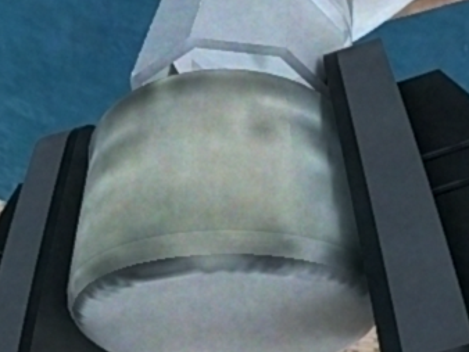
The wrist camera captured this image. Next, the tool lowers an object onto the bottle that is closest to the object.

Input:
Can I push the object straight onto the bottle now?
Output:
Not yet. Swing the object's rear end 8.3° left, pivoting on its leading end. Shift the object 4 mm toward the camera. Then guide it straight on.
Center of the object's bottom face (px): (224, 167)
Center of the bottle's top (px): (234, 121)
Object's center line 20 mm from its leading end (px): (227, 321)
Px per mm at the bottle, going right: 8.5
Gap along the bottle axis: 4 mm
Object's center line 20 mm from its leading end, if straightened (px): (197, 320)
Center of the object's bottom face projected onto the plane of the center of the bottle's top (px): (229, 144)
